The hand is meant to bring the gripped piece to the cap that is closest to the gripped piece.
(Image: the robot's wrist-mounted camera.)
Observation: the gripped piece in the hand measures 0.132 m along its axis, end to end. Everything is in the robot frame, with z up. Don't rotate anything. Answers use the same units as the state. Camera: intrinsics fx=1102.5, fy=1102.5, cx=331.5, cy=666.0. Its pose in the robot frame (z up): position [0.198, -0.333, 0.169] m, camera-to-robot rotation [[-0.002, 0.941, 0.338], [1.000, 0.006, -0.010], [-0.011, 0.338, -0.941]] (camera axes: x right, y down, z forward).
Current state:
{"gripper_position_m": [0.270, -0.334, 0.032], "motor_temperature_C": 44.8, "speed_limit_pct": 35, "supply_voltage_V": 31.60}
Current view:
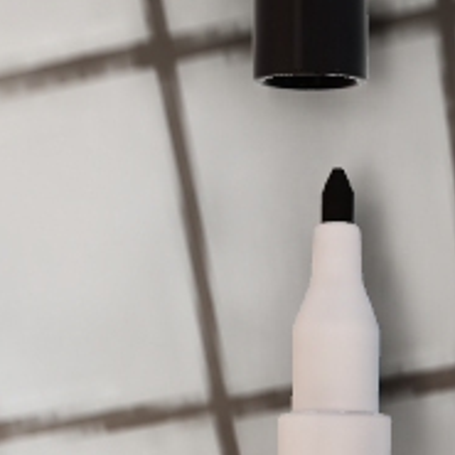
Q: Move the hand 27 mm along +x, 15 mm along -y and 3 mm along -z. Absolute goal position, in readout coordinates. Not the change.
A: [0.297, -0.349, 0.029]
